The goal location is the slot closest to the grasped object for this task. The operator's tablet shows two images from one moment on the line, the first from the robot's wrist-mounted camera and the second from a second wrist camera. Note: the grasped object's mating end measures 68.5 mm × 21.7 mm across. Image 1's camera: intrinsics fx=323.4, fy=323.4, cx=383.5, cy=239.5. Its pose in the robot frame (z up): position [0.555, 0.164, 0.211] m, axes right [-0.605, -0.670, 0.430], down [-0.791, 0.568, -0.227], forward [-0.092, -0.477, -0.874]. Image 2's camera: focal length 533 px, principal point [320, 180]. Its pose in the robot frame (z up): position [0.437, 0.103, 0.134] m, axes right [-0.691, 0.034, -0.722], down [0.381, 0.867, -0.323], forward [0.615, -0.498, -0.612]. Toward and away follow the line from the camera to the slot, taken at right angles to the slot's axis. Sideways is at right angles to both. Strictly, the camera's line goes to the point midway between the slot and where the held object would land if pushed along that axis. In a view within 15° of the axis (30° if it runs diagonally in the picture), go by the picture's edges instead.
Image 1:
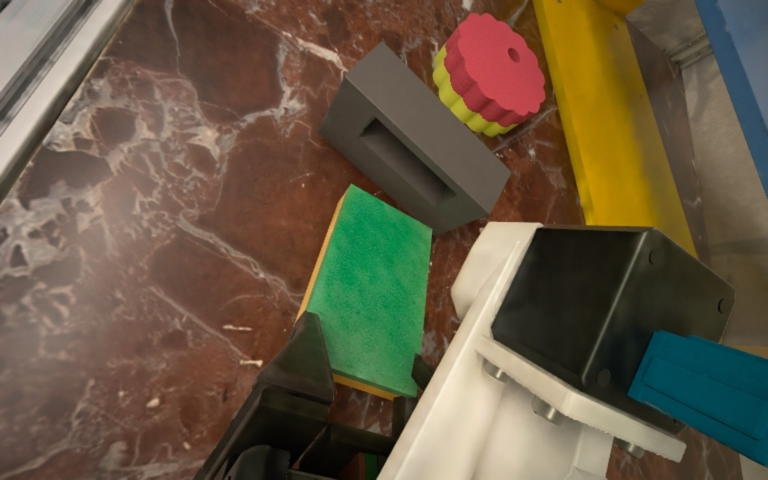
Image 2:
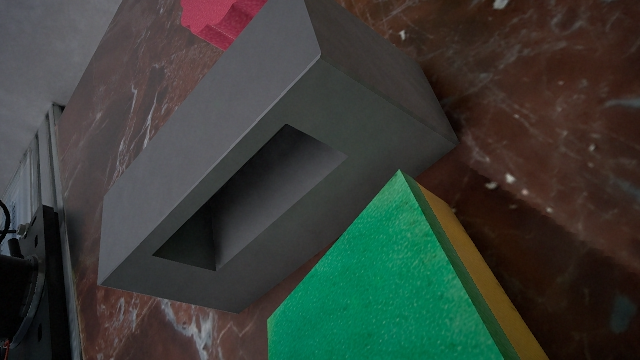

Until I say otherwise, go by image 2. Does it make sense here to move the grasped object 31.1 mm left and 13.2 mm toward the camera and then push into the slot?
Not yet. Tilt the grasped object's rear end 22 deg away from the camera, pivoting on its leading end. Then make that move, and push it straight in.
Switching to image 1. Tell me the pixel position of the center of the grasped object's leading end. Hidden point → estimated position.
[386, 215]
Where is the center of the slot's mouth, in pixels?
[406, 165]
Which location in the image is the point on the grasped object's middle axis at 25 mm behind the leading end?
[380, 241]
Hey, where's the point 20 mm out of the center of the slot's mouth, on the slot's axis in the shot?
[391, 185]
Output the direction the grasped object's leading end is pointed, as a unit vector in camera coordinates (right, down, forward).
[0.16, -0.77, 0.62]
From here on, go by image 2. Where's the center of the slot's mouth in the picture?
[245, 208]
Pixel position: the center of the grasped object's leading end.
[354, 263]
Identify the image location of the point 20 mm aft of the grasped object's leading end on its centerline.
[366, 303]
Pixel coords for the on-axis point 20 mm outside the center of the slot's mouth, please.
[252, 259]
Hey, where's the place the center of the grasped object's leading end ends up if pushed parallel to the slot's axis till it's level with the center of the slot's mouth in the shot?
[339, 211]
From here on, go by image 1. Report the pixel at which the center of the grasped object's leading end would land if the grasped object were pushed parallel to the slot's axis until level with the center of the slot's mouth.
[400, 195]
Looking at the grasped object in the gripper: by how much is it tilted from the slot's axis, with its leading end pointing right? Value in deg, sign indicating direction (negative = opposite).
-16
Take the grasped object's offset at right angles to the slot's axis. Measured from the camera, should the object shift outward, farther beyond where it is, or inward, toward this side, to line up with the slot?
Inward
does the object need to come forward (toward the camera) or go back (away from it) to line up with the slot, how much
forward, 32.6 mm
